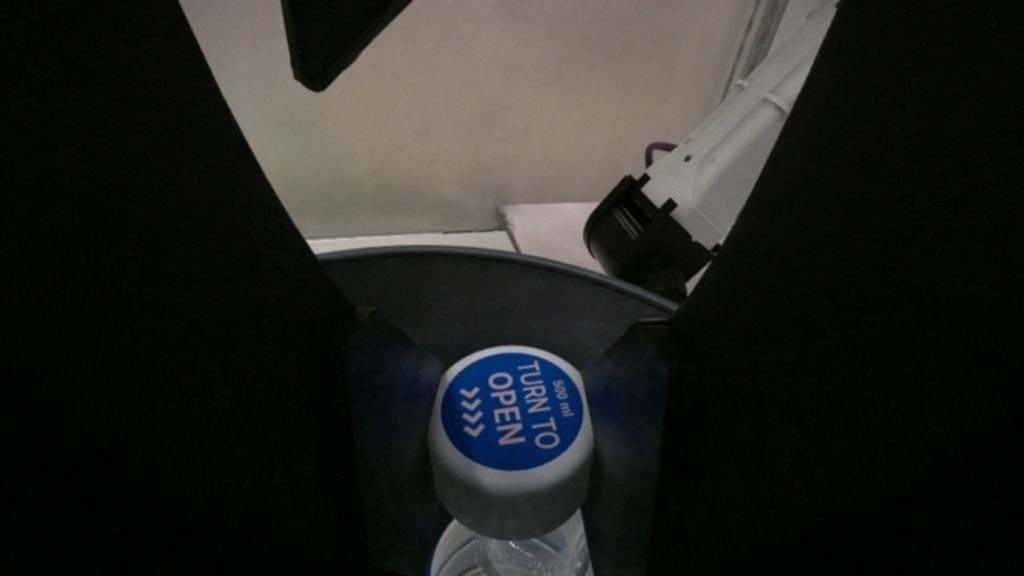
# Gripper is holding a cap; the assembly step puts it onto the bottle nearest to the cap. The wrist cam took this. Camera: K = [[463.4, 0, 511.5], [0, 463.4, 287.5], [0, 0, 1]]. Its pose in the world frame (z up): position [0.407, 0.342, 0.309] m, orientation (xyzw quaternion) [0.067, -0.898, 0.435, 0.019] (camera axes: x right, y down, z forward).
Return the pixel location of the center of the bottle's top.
(543, 506)
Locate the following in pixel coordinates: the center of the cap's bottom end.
(512, 457)
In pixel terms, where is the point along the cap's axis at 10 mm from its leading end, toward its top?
(512, 426)
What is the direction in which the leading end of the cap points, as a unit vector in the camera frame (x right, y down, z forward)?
[0.00, 0.78, 0.63]
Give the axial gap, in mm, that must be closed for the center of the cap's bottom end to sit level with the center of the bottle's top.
33.7 mm
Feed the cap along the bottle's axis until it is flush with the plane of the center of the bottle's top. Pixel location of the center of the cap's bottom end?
(499, 534)
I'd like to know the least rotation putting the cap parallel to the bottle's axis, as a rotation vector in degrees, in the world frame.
[1, -5, 0]
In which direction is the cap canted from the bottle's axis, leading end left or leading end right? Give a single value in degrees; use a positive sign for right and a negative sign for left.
5
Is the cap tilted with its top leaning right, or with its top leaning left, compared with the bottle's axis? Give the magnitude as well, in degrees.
5° left
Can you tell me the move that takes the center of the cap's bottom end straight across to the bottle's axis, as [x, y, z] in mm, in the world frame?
[-10.1, -8.3, 0.0]
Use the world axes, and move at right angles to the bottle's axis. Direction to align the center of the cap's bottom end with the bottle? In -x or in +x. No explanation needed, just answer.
-x
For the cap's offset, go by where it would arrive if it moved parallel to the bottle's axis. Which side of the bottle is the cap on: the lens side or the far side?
the lens side
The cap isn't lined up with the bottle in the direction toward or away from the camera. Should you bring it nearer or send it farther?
Farther
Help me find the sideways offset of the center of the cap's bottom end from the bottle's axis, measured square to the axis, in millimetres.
13.1
